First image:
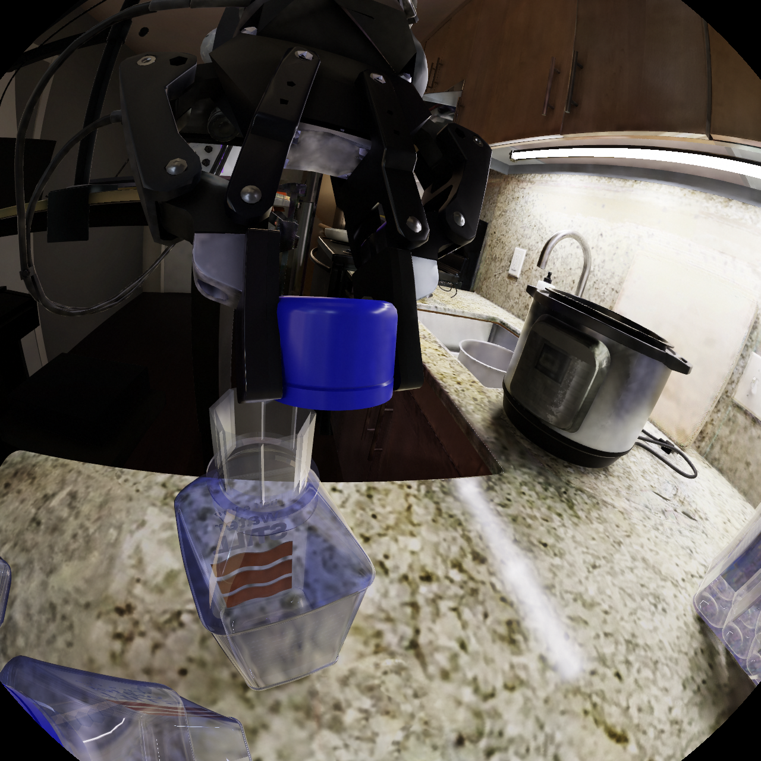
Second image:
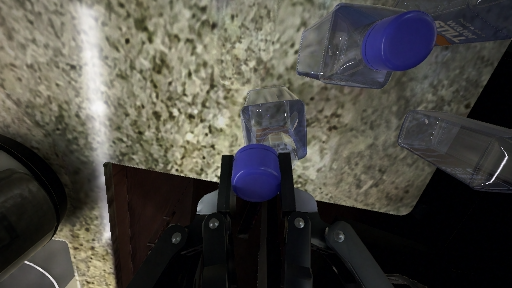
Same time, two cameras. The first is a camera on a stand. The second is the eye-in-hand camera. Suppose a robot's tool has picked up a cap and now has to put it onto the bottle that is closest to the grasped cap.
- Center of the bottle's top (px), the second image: [280, 158]
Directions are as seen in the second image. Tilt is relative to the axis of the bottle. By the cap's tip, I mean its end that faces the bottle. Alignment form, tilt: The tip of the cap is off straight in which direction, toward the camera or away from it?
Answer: The tip is off straight by 16° toward the camera.
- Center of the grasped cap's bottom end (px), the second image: [256, 162]
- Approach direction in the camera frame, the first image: [-0.20, 0.87, 0.45]
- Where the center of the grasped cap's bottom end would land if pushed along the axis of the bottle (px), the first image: [326, 405]
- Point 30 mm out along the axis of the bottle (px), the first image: [269, 286]
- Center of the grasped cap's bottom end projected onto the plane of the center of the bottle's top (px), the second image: [256, 159]
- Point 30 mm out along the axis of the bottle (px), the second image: [285, 181]
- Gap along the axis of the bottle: 5 mm
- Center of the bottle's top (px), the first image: [262, 410]
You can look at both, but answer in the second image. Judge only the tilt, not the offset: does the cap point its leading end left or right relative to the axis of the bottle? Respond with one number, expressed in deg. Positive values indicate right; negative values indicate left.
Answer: 1
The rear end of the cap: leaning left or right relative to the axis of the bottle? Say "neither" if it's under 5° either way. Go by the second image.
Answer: neither
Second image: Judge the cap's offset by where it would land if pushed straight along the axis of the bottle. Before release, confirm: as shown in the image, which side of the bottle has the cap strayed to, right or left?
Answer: Left
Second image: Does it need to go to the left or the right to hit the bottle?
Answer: right
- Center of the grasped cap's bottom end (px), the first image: [328, 389]
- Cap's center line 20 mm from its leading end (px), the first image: [332, 307]
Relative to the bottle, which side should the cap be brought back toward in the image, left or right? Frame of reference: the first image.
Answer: Left
